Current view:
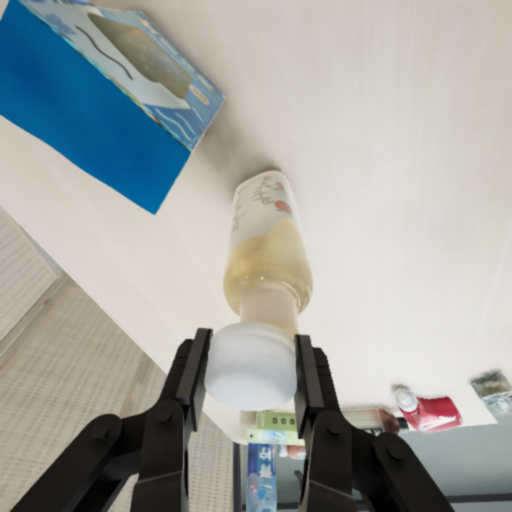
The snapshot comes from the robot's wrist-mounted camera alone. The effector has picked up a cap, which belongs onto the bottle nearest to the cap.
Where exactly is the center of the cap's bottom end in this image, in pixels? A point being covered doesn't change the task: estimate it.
(252, 348)

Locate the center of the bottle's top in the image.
(268, 339)

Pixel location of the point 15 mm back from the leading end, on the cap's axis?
(250, 378)

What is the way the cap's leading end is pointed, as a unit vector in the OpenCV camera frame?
[0.03, -0.62, 0.78]

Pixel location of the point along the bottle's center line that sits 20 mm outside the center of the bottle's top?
(269, 373)

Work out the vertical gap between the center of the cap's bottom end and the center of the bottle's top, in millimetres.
16.5 mm

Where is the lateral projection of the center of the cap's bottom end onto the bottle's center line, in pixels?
(269, 367)

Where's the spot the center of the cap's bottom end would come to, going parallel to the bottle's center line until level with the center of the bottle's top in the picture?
(253, 320)

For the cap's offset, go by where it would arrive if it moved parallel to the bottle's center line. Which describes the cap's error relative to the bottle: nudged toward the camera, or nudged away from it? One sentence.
It's nudged toward the camera.

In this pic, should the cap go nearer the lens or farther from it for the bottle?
Farther
